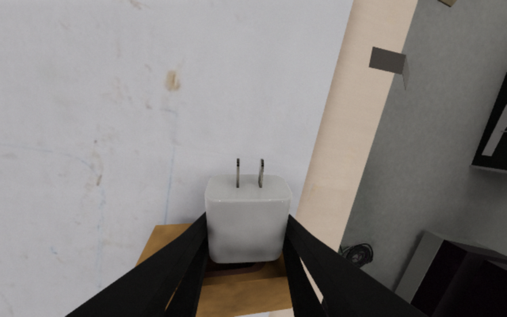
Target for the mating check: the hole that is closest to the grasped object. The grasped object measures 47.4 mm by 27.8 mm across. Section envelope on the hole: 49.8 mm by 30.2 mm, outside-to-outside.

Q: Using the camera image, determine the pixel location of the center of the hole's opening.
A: [222, 246]
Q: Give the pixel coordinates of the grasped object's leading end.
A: [245, 244]
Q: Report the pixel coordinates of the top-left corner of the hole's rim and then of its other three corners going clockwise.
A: [190, 230], [254, 226], [260, 266], [179, 274]
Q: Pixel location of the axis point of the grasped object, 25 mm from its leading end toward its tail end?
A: [247, 216]
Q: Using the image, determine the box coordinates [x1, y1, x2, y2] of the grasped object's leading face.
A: [210, 228, 280, 264]
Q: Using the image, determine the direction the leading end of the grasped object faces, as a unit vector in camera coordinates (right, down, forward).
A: [-0.06, 0.92, 0.38]
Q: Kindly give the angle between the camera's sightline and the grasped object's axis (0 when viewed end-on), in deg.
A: 38
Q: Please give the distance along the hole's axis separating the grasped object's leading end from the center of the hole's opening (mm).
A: 4.2
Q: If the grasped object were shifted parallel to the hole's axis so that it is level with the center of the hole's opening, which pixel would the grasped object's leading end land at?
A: [245, 247]
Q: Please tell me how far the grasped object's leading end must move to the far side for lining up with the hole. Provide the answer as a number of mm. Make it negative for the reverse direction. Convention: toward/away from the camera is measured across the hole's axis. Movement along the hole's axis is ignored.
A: 1.7
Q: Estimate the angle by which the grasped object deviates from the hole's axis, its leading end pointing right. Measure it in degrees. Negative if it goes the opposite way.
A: 0
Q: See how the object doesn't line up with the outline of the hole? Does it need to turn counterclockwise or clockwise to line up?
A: counterclockwise
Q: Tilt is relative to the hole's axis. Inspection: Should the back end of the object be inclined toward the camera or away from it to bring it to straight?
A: The back end should be inclined 6° toward the camera.
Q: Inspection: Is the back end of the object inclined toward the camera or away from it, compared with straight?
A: The back end is inclined 6° away from the camera.
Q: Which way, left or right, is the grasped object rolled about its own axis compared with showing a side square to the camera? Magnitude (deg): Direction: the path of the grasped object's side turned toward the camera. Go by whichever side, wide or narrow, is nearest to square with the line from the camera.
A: 5° right
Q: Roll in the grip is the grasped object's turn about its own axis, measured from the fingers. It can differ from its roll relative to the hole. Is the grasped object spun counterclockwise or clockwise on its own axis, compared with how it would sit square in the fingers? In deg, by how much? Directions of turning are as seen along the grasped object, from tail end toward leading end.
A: 3° counterclockwise
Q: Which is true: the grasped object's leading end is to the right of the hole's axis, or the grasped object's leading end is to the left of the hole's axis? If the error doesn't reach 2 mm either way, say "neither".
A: right
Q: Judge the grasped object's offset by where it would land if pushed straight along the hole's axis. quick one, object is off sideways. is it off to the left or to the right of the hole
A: to the right
